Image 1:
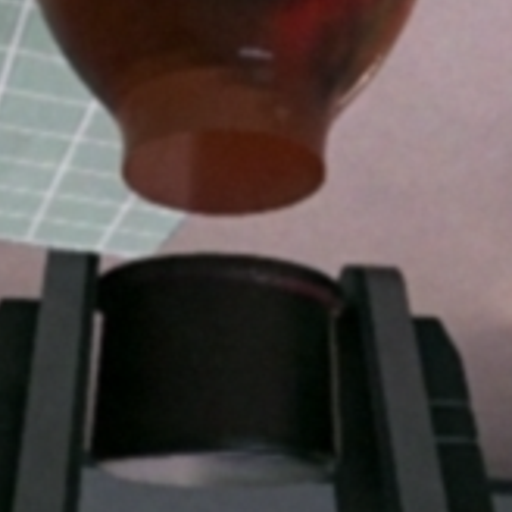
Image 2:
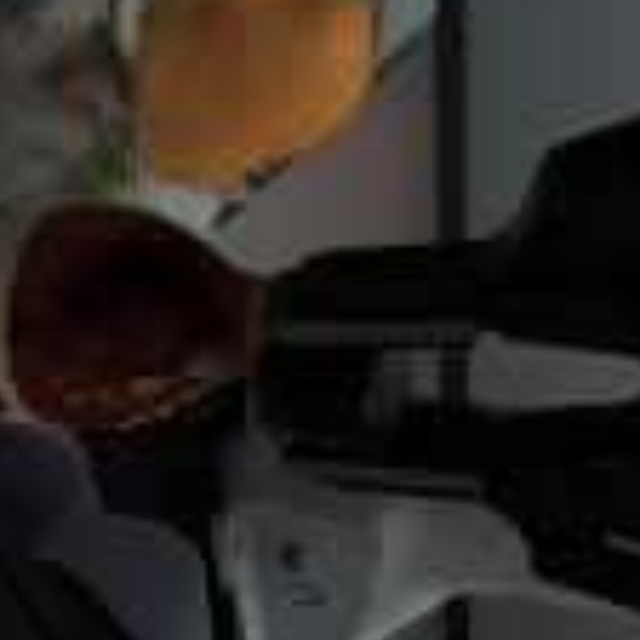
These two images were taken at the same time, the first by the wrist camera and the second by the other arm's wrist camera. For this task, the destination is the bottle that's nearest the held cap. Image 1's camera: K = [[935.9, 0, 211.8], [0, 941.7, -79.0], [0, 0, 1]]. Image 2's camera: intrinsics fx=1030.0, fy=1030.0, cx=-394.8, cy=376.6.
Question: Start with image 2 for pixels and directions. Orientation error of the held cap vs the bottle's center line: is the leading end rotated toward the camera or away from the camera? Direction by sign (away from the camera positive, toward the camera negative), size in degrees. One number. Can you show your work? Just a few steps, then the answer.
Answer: If it were straight, the held cap would be seen about 73° from end-on
It's seen about 71° from end-on
Its back end leans 73 - 71 = 2° toward the camera, so its leading end points away from the camera
Final answer: +2

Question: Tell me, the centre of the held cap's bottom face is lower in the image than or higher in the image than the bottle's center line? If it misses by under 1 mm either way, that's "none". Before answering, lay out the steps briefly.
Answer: Leading end at (285, 371), bottle at (261, 326)
Gap along the axis ≈ 9.7 mm
Pushed straight on, it lands at (240, 367)
Its miss has a component of 42.8 px down in the image
Scale that way ≈ 4.08 px/mm
Offset = 42.8 / 4.08 = 10.5 mm
Final answer: Lower

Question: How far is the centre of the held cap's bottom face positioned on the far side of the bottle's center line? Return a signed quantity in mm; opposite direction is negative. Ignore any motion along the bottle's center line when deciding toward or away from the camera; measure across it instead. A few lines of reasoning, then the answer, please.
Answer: Image 2: leading end at (285, 371), bottle at (261, 326)
Image 1: leading end at (217, 292), bottle at (223, 176)
Let g be the gap along the axis, d the offset away from image 2's camera, and s the offset downward in image 2
s ≈ 10.5 mm
In image 2 it looks 5.7 mm out along the axis: 0.95 g + 0.32 d - 0.01 s = 5.7
In image 1 it looks -0.7 mm across the axis (right is positive): 0.73 d + 0.68 s = -0.7
Solving: g = 9.7 mm, d = -10.7 mm
Final answer: -10.7
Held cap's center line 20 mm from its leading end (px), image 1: (214, 463)
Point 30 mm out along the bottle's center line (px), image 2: (409, 335)
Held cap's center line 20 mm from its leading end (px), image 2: (387, 382)
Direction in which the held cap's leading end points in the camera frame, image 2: [-0.60, -0.12, 0.79]
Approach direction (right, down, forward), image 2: [-0.63, -0.11, 0.77]
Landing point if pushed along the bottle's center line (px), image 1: (218, 221)

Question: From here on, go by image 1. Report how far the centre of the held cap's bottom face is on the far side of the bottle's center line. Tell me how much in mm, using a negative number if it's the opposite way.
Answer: +15.0

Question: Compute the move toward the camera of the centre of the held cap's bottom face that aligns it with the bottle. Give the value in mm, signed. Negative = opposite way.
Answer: +15.0
